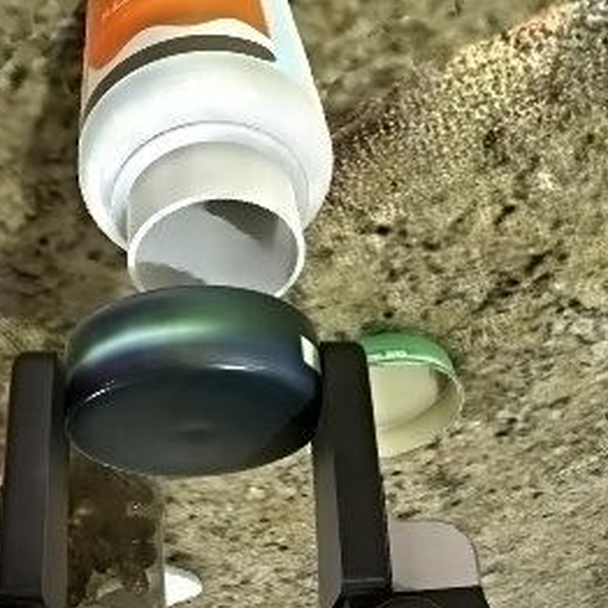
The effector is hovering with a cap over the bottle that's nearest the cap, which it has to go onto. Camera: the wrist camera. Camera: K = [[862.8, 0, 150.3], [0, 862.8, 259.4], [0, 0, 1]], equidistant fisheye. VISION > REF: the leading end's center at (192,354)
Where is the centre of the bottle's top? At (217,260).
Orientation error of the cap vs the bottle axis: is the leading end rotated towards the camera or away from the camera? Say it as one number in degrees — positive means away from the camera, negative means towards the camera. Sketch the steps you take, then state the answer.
If it were straight, the cap would be seen about 52° from end-on
It's seen about 61° from end-on
Its tail end leans 61 - 52 = 9° away from the camera, so its leading end points towards the camera
So: -9
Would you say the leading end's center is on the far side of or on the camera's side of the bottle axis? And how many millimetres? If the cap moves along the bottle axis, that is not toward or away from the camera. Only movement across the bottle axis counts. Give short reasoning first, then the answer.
Leading end at (192,354), bottle at (217,260)
Gap along the axis ≈ 22.4 mm
Pushed straight on, it lands at (184,253)
Its miss has a component of 10.2 px towards the camera
Scale that way ≈ 3.99 px/mm
Offset = 10.2 / 3.99 = 2.6 mm
So: Camera's side, 2.6 mm
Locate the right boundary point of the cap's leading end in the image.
(319,344)
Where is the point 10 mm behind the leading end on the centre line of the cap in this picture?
(195,411)
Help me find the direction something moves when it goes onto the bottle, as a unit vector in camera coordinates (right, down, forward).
[-0.03, -0.71, 0.70]
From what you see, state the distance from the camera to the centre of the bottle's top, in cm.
15.3 cm
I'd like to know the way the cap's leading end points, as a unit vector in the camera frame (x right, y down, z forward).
[-0.02, -0.81, 0.59]
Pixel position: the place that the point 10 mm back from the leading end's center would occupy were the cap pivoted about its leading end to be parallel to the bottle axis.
(196,406)
